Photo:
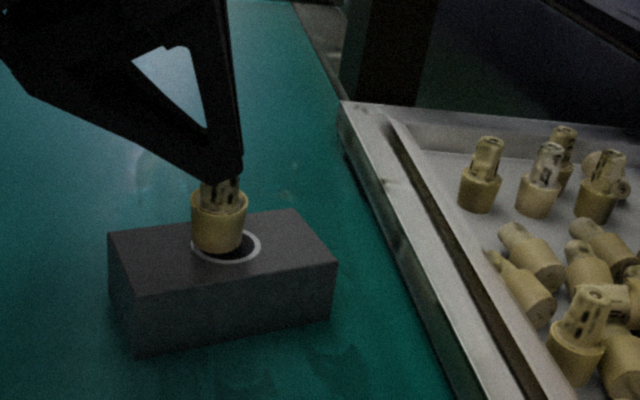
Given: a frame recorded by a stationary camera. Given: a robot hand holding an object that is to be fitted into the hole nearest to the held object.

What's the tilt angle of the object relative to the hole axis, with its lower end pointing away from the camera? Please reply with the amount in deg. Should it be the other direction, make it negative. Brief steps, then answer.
If it were straight, the object would be seen about 57° from end-on
It's seen about 52° from end-on
Its tail end leans 57 - 52 = 5° toward the camera, so its lower end points away from the camera
=> 5
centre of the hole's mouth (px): x=226, y=244
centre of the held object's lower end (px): x=216, y=238
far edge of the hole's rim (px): x=227, y=229
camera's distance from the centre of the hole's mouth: 30.2 cm
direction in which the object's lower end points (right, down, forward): [-0.14, 0.82, 0.55]
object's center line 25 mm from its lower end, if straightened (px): x=220, y=184
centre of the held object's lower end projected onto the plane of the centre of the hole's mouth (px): x=216, y=243
